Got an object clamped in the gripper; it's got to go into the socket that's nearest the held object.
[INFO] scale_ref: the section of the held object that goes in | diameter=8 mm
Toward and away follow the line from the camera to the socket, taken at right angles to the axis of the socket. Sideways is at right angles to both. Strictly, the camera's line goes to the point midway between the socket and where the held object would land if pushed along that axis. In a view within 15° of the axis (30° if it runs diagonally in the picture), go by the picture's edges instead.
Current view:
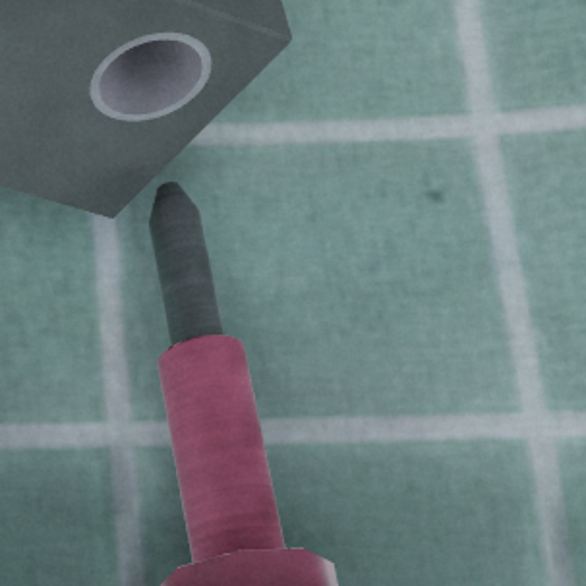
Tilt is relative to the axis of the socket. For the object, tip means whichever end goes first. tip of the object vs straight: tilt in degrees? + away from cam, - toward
-7°
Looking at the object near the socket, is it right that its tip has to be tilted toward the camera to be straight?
No
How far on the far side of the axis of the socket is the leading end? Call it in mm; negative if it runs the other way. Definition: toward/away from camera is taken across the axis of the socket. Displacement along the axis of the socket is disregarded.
10.0
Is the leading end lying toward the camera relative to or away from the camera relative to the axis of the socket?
Away
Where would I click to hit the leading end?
[167, 185]
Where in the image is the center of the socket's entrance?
[150, 78]
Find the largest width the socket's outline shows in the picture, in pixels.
108 px
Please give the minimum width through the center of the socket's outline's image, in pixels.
69 px
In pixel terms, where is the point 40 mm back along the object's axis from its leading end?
[238, 553]
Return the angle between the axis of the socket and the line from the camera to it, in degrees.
47°
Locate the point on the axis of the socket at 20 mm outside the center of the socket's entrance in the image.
[184, 238]
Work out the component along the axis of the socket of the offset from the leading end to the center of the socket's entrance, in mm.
5.4 mm
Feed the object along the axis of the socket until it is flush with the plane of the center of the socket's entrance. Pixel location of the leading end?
[159, 146]
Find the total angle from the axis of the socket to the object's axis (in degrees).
7°
